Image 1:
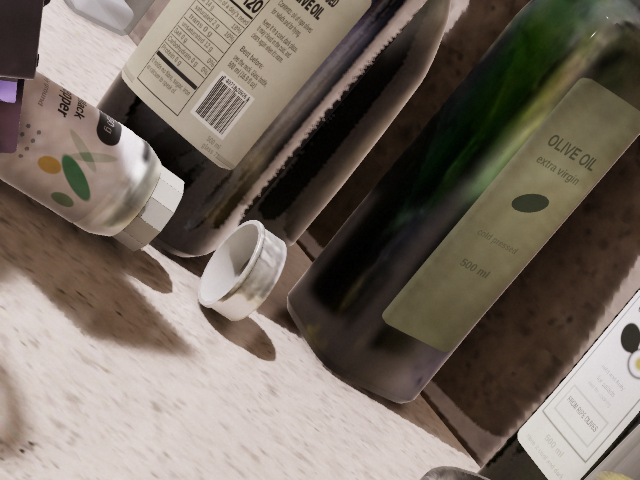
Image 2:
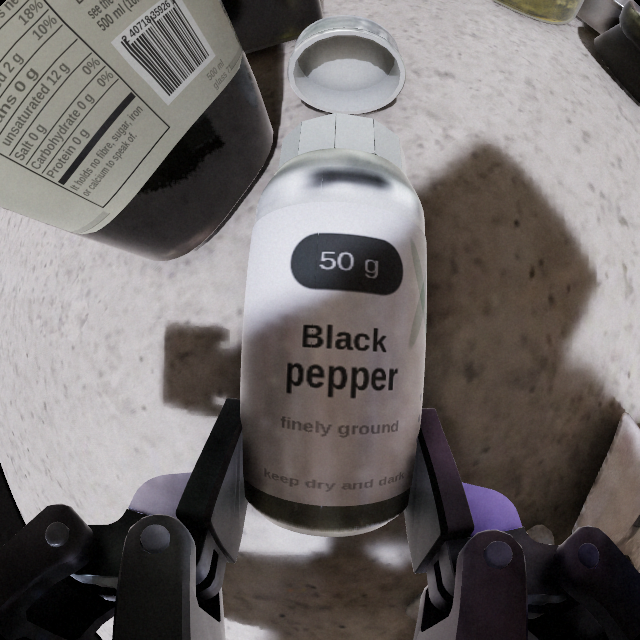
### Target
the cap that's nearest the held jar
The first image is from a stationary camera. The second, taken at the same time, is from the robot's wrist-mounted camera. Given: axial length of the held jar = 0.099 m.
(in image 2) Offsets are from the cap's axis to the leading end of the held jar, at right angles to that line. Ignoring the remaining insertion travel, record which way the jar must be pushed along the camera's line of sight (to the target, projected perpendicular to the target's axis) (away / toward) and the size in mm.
Toward, 2.1 mm
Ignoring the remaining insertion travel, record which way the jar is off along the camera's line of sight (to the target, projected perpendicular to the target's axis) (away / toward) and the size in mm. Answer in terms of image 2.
Away, 2.1 mm
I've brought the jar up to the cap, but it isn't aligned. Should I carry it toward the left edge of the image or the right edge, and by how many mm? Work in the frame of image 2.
The right edge, 1.9 mm
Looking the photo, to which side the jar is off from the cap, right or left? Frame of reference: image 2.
Left
